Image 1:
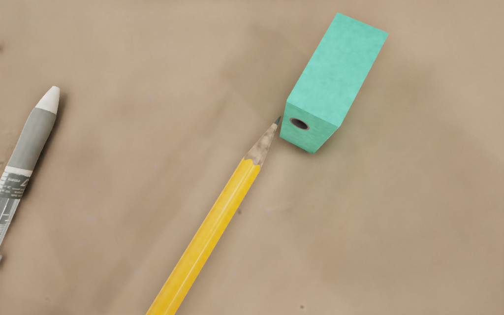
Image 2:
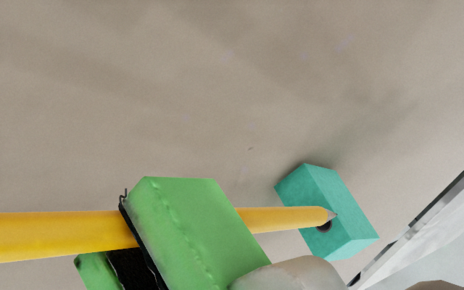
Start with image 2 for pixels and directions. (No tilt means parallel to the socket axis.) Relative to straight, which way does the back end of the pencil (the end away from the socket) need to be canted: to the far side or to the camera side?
Far side
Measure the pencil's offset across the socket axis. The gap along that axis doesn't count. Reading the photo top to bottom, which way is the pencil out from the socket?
Toward the top
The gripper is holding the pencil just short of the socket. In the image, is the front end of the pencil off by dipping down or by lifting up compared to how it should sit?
up
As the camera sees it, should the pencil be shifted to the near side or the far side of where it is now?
the far side
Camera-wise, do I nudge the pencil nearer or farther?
farther
